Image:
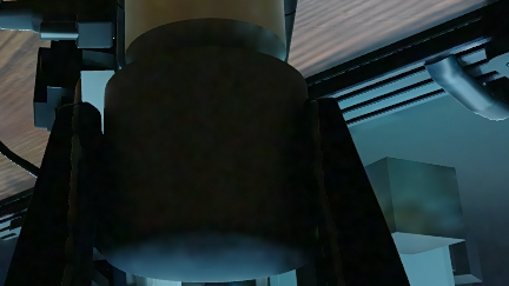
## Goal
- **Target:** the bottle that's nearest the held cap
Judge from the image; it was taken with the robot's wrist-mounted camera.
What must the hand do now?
Swing the held cap's back end 3° away from the camera, pivoting on its leading end. Then guide it straight on.
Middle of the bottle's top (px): (205, 63)
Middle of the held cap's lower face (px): (205, 97)
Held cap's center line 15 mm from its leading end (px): (207, 186)
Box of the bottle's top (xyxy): [126, 24, 286, 95]
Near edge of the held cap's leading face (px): (203, 46)
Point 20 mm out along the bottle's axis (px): (209, 181)
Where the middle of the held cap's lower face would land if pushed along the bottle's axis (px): (204, 64)
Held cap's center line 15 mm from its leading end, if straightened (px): (208, 187)
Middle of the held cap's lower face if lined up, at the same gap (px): (206, 96)
